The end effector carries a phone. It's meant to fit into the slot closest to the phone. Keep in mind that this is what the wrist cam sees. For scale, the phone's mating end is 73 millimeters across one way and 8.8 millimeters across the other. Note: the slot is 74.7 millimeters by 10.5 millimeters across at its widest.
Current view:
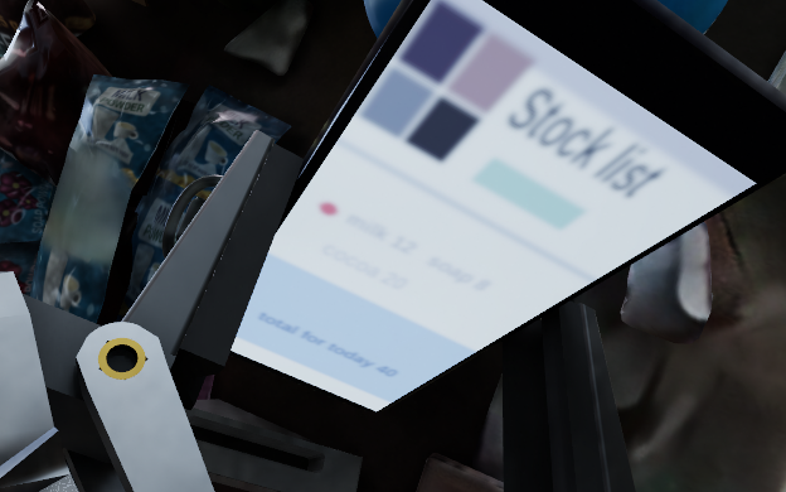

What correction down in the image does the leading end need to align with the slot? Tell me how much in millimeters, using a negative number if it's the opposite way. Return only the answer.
+15

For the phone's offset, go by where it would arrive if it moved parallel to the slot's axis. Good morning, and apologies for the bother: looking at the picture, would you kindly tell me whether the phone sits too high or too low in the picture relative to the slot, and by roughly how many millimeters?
Too high, by 15 mm

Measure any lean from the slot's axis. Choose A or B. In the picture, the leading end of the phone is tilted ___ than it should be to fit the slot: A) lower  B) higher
A

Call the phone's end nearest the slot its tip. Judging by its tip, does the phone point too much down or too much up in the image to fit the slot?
down

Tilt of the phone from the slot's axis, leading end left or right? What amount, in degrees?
Left, 7°

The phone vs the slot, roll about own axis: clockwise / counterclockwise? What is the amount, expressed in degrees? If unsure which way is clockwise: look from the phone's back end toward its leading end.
Clockwise, 3°
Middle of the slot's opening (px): (256, 445)
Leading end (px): (291, 371)
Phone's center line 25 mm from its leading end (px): (320, 345)
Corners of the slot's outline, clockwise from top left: (190, 414), (326, 454), (321, 474), (182, 435)
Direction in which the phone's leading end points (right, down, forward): [-0.45, 0.52, 0.73]
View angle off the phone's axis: 30°

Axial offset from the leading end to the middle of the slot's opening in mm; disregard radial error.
Hard to tell from nearly end-on: probably 94 to 125 mm. A side view would help.
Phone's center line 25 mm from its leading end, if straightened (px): (311, 354)
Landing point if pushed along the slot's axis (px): (241, 414)
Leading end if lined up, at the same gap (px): (315, 414)
